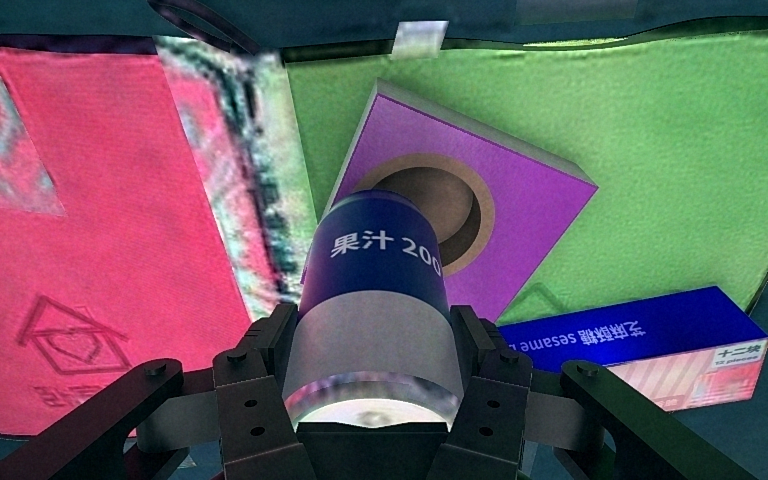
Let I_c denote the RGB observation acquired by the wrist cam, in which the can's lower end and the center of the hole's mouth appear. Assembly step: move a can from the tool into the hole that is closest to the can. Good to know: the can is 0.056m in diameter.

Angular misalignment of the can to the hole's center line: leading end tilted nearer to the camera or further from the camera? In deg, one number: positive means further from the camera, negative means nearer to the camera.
-4.5

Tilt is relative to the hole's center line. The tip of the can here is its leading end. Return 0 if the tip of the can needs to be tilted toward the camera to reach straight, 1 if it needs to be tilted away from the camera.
1

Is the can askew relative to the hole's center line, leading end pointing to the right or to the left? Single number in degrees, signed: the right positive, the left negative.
0.4

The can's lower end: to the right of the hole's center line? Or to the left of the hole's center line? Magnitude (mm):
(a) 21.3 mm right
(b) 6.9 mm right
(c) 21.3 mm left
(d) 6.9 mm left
c

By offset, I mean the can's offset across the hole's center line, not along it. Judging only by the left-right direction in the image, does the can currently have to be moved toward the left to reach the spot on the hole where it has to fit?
No

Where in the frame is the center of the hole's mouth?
(419, 223)

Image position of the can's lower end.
(375, 234)

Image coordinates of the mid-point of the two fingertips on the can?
(374, 332)

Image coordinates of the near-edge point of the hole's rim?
(417, 166)

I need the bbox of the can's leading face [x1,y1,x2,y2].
[322, 189, 427, 272]

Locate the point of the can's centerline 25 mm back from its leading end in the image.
(374, 269)

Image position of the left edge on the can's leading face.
(323, 237)

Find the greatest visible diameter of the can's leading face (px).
104

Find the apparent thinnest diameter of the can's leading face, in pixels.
83

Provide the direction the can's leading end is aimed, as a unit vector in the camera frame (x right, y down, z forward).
[-0.01, -0.61, 0.79]

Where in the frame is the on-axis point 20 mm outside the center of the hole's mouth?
(422, 247)

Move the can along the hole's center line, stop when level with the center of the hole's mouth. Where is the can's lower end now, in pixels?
(375, 227)
